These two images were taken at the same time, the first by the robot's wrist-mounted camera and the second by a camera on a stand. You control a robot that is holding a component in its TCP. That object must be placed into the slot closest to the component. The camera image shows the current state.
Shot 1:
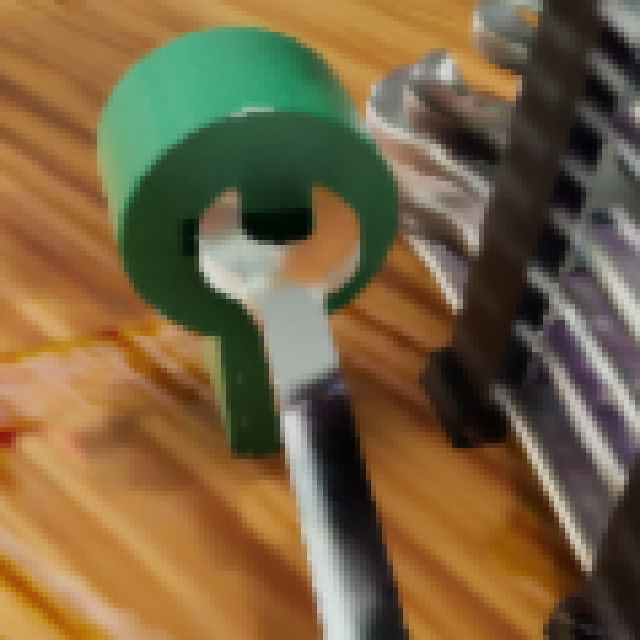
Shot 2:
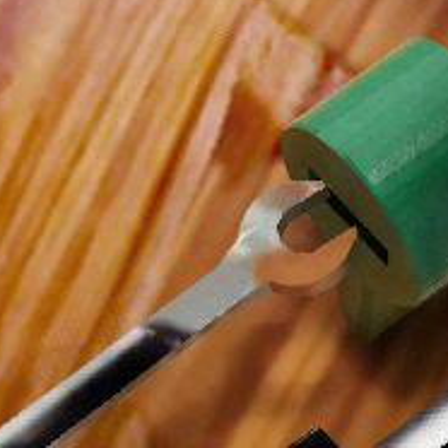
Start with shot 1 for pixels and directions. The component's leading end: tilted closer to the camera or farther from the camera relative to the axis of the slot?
Closer
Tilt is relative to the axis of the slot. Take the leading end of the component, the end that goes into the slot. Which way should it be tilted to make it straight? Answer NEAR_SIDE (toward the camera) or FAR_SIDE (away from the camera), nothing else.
FAR_SIDE
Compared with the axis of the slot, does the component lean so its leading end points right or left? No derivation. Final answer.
Right
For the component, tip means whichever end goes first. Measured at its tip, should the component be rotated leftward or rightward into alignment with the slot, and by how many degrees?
Leftward, 6°
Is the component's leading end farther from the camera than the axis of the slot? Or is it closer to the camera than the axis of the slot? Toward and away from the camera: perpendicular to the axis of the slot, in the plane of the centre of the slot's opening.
Closer
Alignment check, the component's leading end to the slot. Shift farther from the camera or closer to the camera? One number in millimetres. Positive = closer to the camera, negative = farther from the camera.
-5
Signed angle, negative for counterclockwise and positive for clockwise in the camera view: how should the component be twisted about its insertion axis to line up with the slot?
3°
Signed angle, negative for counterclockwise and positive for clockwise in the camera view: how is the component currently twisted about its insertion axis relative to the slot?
-3°
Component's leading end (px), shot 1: (271, 197)
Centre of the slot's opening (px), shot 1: (262, 230)
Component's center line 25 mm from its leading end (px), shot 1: (304, 351)
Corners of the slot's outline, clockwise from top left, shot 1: (180, 220), (342, 205), (340, 242), (181, 257)
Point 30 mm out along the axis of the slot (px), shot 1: (320, 385)
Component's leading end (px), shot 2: (342, 207)
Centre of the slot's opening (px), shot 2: (348, 217)
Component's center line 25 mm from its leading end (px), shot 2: (204, 308)
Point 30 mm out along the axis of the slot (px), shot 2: (187, 332)
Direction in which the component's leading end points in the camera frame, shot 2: [0.81, -0.58, 0.11]
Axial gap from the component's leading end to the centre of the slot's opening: 1 mm
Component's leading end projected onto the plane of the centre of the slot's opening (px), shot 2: (350, 202)
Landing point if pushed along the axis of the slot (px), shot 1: (268, 191)
